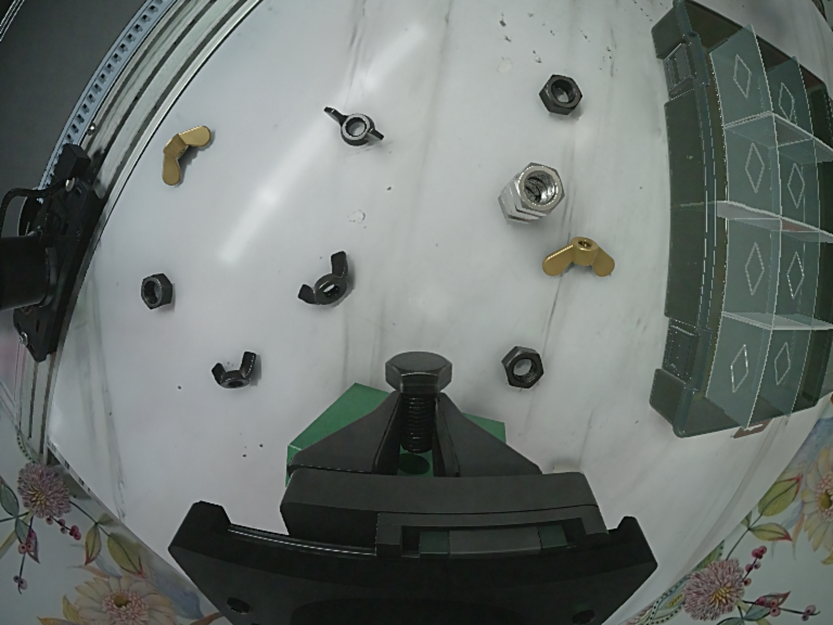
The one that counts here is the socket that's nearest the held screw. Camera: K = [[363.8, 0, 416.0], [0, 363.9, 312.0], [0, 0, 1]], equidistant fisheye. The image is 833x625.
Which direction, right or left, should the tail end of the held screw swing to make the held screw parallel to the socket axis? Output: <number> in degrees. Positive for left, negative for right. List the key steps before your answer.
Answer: Leading end at (418,445)
30 mm back along its center line: (419,383)
If it were straight, that would be at (433,383)
The difference has a component of 14.0 px left
At about 2.49 px/mm, that's 14.0 / 2.49 = 5.6 mm
Its tail end leans asin(5.6 / 30) = 11° that way, so its leading end points right
Final answer: -11
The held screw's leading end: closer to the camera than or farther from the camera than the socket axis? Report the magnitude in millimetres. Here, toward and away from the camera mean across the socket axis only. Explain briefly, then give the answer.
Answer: Leading end at (418,445), socket at (412,463)
Gap along the axis ≈ 11.7 mm
Pushed straight in, it lands at (412,466)
Its miss has a component of 2.8 px closer to the camera
Scale that way ≈ 1.22 px/mm
Offset = 2.8 / 1.22 = 2.3 mm
Final answer: Closer, 2.3 mm
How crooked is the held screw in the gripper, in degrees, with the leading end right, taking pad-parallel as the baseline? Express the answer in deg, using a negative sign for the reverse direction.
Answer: 1
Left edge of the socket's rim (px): (394,458)
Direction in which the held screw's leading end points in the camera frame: [-0.01, 0.97, 0.23]
